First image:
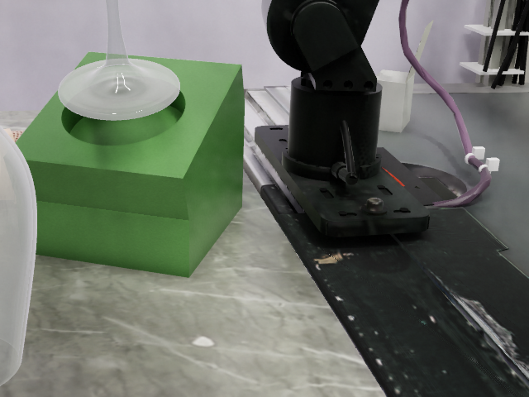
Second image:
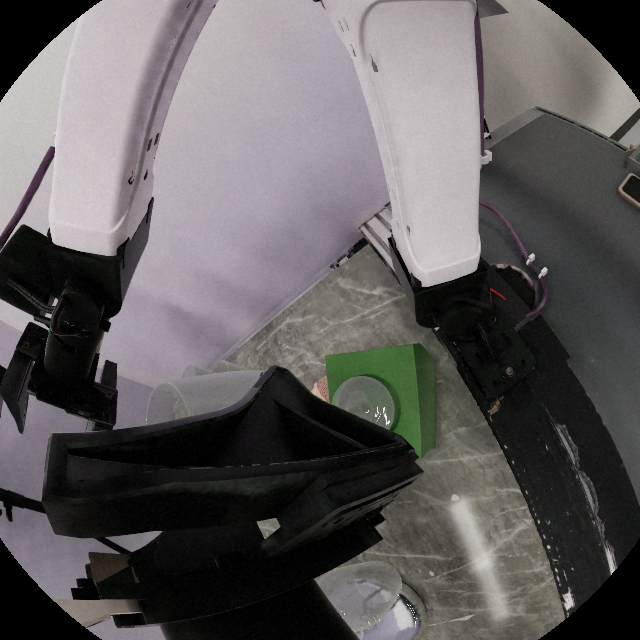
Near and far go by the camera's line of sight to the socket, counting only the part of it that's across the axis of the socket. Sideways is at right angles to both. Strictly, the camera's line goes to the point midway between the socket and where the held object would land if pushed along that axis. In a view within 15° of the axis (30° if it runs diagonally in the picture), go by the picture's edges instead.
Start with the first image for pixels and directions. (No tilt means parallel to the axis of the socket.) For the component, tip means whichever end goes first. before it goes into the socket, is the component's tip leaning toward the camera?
yes
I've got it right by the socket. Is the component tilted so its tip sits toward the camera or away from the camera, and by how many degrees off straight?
Tip toward the camera, 3°
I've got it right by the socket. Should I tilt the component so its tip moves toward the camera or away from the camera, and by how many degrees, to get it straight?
Tip away from the camera, 3°
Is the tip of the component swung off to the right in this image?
No.
